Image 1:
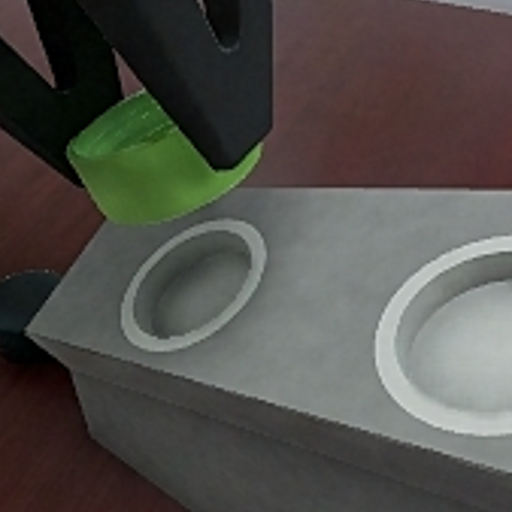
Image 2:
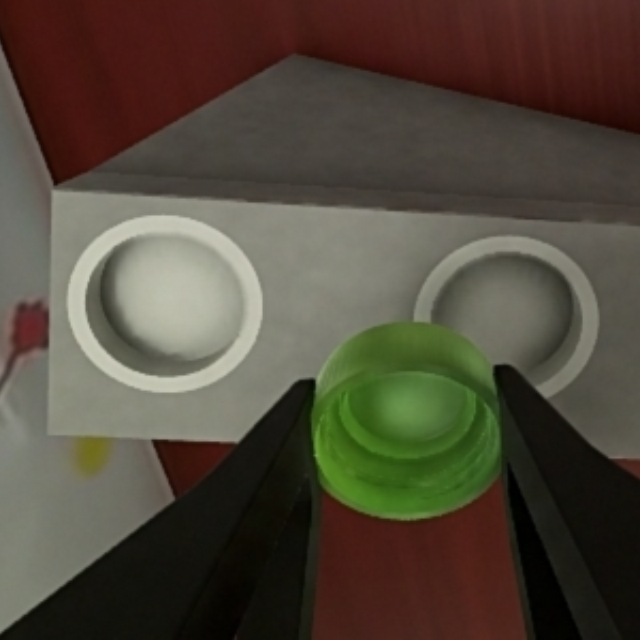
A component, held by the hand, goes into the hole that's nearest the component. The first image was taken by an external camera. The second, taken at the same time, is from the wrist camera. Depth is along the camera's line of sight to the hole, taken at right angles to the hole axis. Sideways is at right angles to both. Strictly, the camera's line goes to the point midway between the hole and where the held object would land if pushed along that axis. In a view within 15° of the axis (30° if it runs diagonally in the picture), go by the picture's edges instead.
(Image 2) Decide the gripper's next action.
Tilt the component's tail end 3 deg right and 12 deg toward the camera, pivoting on its leading end. Move the component 21.0 mm right and 5.1 mm away from the camera. Then push it straight in.
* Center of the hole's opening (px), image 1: (189, 281)
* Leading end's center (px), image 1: (183, 180)
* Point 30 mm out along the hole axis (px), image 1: (104, 183)
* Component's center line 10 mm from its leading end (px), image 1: (157, 126)
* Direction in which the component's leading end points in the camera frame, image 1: [0.36, 0.70, 0.61]
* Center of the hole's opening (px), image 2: (506, 323)
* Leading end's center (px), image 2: (407, 390)
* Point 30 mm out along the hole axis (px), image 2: (534, 390)
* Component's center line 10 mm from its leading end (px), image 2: (408, 433)
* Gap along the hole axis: 29.5 mm
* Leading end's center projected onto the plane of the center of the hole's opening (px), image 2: (404, 324)
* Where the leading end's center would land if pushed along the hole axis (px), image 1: (263, 286)
